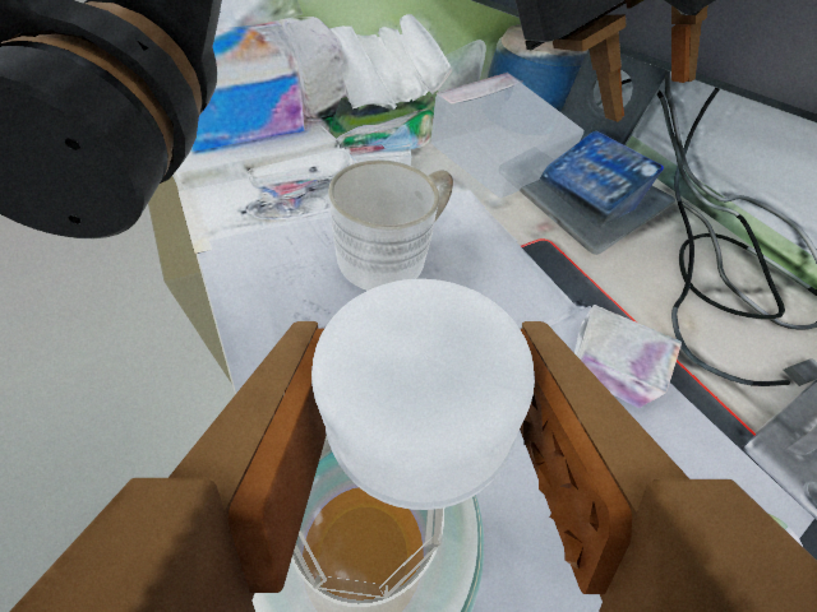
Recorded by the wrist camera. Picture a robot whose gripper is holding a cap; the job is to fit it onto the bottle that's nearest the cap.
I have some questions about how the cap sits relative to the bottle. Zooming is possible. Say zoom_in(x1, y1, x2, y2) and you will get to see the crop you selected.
zoom_in(90, 152, 550, 612)
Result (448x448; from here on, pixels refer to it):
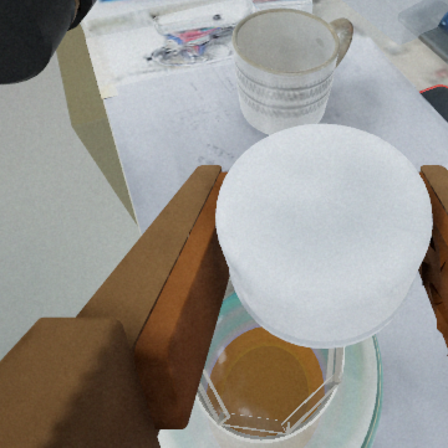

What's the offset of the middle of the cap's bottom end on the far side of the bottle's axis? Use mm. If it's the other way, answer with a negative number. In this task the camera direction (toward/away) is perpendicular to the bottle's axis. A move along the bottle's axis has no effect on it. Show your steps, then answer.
Bottom at (321, 248), bottle at (268, 334)
Gap along the axis ≈ 4.1 mm
Pushed straight on, it lands at (318, 257)
Its miss has a component of 88.4 px further from the camera
Scale that way ≈ 6.26 px/mm
Offset = 88.4 / 6.26 = 14.1 mm
Final answer: 14.1

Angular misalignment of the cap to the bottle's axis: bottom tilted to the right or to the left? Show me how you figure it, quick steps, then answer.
Bottom at (321, 248)
10 mm back along its center line: (322, 218)
If it were straight, that would be at (330, 222)
The difference has a component of 8.9 px to the left
At about 6.87 px/mm, that's 8.9 / 6.87 = 1.3 mm
Its tail end leans asin(1.3 / 10) = 7° that way, so its bottom points to the right
Final answer: right

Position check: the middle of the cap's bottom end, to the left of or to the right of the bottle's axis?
right

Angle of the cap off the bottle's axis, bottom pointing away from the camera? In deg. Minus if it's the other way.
-3

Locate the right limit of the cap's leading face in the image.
(414, 269)

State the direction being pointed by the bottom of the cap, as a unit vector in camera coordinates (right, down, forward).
[0.01, 0.66, 0.75]
